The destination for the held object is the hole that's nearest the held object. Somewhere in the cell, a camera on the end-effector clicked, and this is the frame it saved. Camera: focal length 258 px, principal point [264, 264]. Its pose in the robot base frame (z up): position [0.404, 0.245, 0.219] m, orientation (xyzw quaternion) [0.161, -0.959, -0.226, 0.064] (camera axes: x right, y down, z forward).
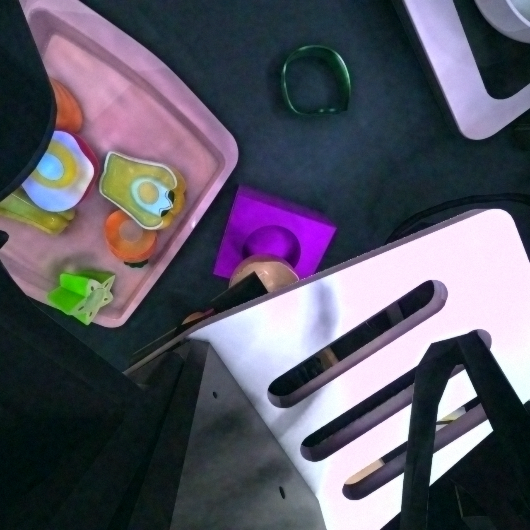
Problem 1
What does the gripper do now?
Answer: Move the held object 8.6 mm right and 4.6 mm toward the camera. Then push it straight in.
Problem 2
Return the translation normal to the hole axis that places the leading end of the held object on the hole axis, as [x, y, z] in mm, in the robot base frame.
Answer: [-5.7, -8.0, 0.0]
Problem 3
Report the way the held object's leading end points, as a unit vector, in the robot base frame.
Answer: [0.03, -0.01, -1.00]
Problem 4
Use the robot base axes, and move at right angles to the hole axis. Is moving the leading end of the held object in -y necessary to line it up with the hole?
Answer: Yes
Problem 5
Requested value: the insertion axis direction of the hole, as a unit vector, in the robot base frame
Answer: [0.00, 0.00, -1.00]
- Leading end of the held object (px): [261, 270]
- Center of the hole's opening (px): [271, 253]
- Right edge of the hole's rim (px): [300, 249]
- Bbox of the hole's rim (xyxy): [242, 225, 300, 278]
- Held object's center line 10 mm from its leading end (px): [262, 277]
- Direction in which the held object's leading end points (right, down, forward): [-0.08, -0.47, 0.88]
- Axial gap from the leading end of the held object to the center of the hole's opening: 16.5 mm
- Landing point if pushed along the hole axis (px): [261, 260]
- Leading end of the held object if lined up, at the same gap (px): [273, 263]
